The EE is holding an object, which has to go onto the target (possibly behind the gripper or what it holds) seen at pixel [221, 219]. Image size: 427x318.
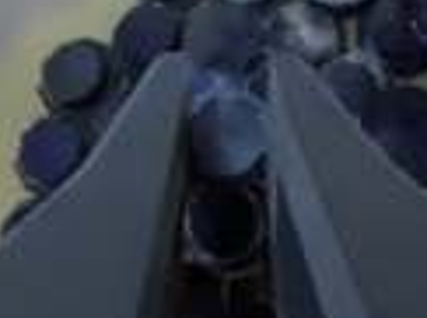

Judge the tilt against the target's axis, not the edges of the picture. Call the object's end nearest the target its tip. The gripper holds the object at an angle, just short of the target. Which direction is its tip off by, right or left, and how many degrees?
Left, 13.3 degrees
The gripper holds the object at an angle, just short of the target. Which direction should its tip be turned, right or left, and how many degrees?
Right, 13.3 degrees
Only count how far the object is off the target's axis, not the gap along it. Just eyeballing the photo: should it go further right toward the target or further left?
It should go further left.
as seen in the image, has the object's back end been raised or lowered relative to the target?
it's been lowered.
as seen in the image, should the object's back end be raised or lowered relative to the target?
it should be raised.
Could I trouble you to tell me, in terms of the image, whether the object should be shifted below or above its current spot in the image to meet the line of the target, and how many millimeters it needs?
Below, 9 mm
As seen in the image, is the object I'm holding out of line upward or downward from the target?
upward
